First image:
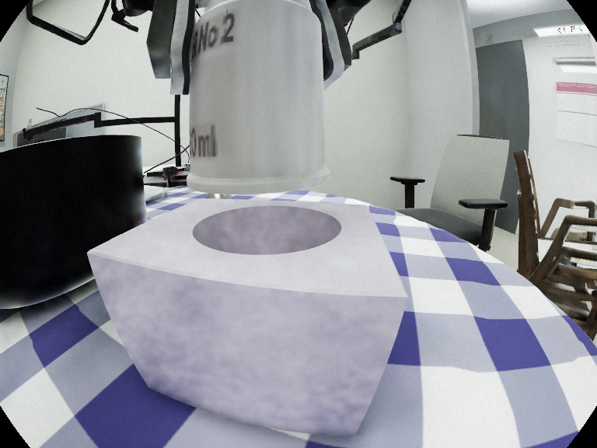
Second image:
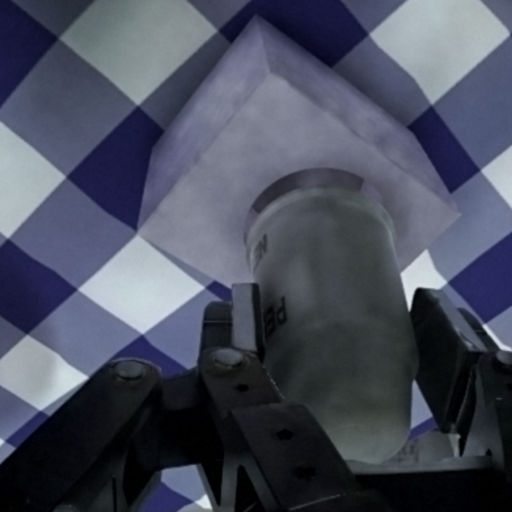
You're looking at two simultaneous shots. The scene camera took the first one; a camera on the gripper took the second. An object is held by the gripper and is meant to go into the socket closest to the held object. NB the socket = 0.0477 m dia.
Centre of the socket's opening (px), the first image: (266, 223)
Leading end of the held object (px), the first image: (258, 177)
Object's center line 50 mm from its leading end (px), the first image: (257, 28)
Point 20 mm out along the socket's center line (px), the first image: (265, 160)
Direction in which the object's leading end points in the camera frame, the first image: [0.00, 0.93, 0.37]
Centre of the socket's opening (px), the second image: (317, 232)
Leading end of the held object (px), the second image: (321, 247)
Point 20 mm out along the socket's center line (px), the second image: (325, 270)
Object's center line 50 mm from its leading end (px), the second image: (339, 374)
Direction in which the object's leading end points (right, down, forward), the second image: [0.05, -0.56, 0.82]
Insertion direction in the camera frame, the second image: [0.02, -0.52, 0.85]
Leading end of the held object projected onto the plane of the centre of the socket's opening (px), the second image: (315, 221)
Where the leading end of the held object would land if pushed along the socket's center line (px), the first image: (259, 220)

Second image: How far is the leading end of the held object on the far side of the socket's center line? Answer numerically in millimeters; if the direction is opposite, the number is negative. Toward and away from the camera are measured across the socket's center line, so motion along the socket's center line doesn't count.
-4

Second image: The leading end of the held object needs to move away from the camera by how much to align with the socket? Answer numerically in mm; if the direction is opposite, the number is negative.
4

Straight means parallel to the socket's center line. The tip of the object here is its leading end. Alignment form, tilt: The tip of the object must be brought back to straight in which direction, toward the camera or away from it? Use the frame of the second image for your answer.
The tip must be brought back 2° away from the camera.

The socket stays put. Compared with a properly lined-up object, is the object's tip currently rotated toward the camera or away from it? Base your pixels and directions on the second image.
The tip is rotated 2° toward the camera.

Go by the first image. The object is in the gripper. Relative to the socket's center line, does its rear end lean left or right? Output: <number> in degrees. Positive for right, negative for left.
-1
